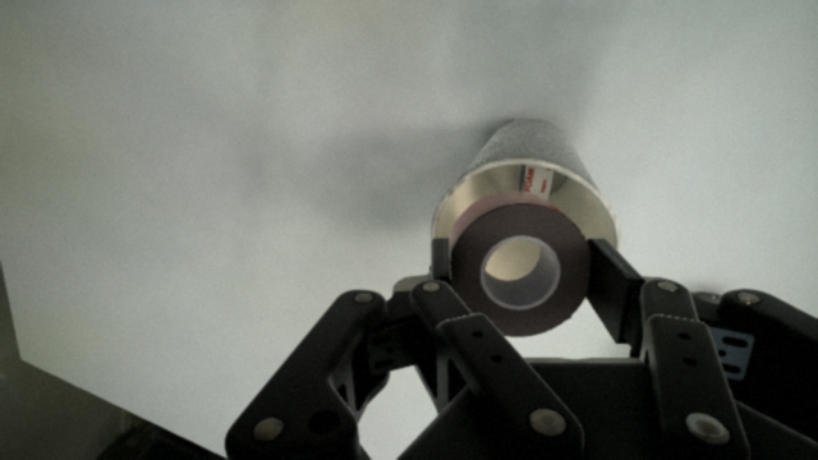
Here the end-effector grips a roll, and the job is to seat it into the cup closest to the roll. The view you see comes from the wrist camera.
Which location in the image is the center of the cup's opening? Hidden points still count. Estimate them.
[520, 245]
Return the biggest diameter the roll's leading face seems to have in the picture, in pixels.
127 px
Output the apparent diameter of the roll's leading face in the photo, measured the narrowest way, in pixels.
117 px
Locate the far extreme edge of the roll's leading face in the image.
[506, 310]
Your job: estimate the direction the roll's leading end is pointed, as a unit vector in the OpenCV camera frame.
[0.06, -0.26, 0.96]
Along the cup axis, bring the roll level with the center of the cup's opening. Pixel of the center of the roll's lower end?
[513, 225]
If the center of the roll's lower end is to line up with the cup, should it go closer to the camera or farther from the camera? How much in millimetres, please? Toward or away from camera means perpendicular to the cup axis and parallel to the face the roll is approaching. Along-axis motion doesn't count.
farther, 10.2 mm
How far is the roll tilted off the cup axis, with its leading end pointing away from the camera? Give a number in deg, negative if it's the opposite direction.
12
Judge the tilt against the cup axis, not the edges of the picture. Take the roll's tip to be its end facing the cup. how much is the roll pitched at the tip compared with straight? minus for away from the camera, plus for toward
-12°
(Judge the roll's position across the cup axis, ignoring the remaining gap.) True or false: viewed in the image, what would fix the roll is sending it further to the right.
True
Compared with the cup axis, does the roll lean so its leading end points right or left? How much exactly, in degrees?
left, 11°
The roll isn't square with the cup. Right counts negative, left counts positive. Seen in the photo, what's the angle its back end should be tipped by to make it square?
11°
